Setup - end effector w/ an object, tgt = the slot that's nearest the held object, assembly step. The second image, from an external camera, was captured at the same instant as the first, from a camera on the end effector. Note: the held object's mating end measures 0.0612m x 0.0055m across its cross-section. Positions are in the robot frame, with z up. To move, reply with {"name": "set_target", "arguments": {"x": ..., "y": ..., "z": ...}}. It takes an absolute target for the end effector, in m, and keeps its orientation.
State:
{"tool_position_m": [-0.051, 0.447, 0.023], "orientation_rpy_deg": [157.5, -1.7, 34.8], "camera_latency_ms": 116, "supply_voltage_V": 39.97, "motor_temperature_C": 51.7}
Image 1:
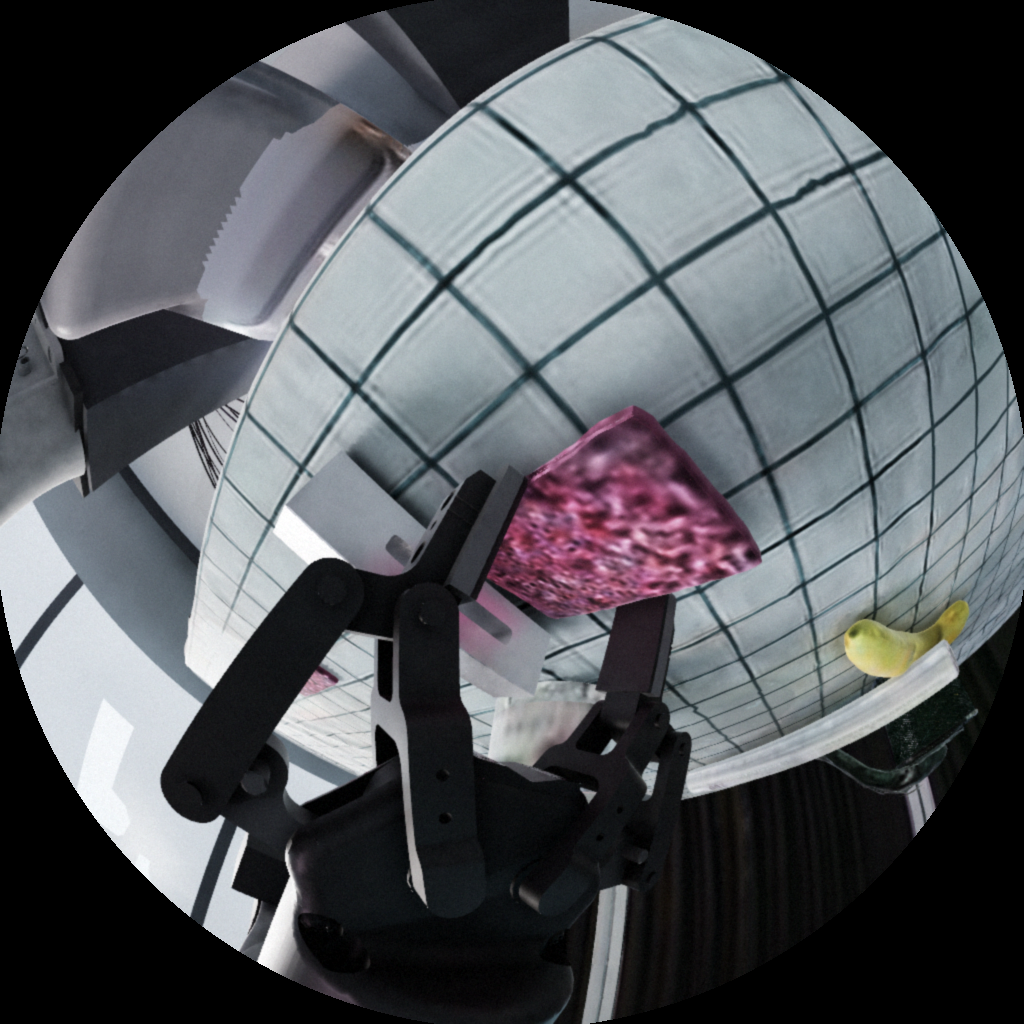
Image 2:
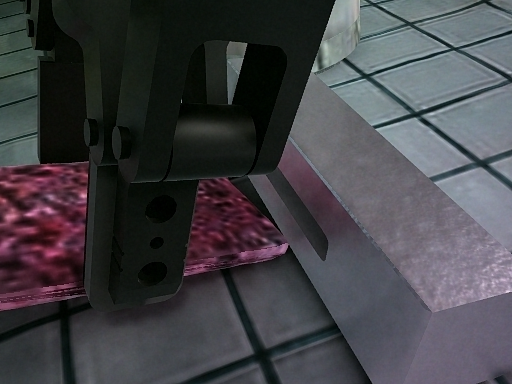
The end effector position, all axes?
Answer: [-0.051, 0.447, 0.023]
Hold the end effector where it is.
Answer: {"name": "set_target", "arguments": {"x": -0.051, "y": 0.447, "z": 0.023}}
